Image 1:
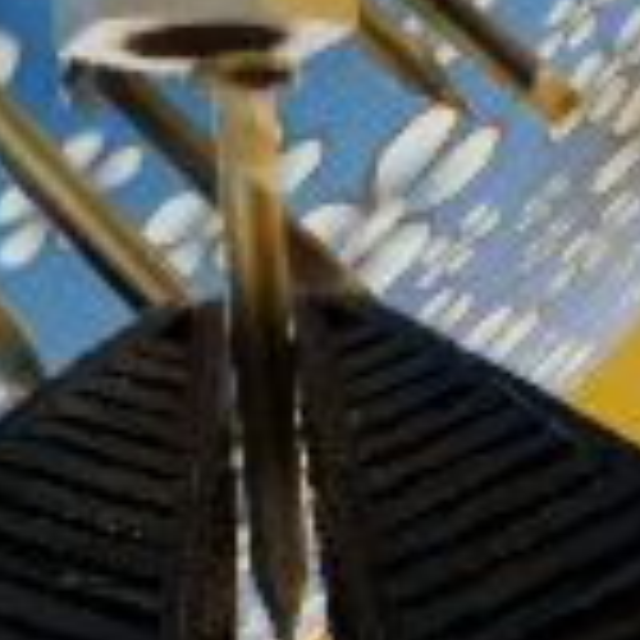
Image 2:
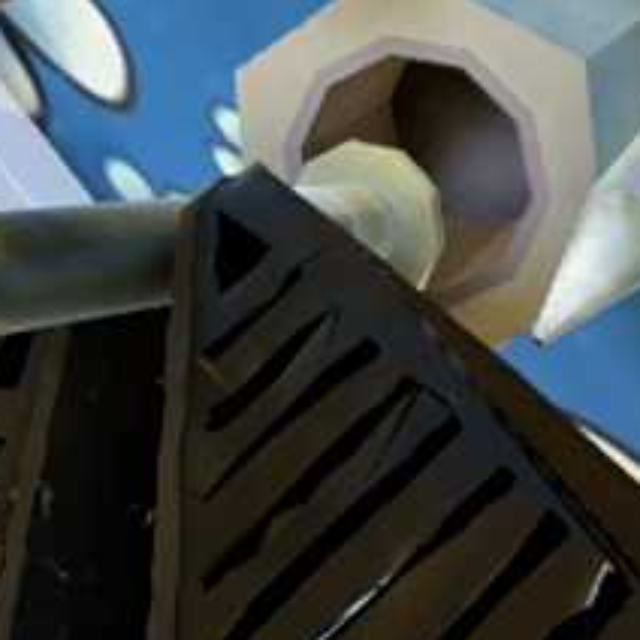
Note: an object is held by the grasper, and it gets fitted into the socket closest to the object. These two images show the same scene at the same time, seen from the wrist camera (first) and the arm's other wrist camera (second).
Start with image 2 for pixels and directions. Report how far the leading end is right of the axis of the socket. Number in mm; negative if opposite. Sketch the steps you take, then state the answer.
Leading end at [378, 223], socket at [413, 172]
Gap along the axis ≈ 1.3 mm
Pushed straight in, it lands at [384, 218]
Its miss has a component of 28.7 px left
Scale that way ≈ 17.13 px/mm
Offset = 28.7 / 17.13 = 1.7 mm
So: -1.7
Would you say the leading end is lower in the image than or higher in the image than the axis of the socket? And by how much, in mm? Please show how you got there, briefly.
Leading end at [378, 223], socket at [413, 172]
Gap along the axis ≈ 1.3 mm
Pushed straight in, it lands at [384, 218]
Its miss has a component of 48.3 px down in the image
Scale that way ≈ 17.79 px/mm
Offset = 48.3 / 17.79 = 2.7 mm
So: 2.7 mm lower
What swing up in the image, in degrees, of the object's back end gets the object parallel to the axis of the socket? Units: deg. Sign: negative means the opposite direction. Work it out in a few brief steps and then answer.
Leading end at [378, 223]
30 mm back along its center line: [124, 256]
If it were straight, that would be at [176, 375]
The difference has a component of 110.4 px up in the image
At about 23.66 px/mm, that's 110.4 / 23.66 = 4.7 mm
Its back end leans asin(4.7 / 30) = 9° that way, so its leading end points down in the image
So: -9
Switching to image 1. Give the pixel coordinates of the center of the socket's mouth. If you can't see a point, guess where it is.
[204, 42]
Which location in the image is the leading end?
[239, 53]
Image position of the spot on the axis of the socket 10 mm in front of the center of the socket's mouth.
[211, 168]
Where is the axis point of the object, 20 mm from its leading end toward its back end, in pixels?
[258, 309]
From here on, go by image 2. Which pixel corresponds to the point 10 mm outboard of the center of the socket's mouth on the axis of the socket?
[361, 209]
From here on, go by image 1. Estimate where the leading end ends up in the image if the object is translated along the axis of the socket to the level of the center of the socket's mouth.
[238, 36]
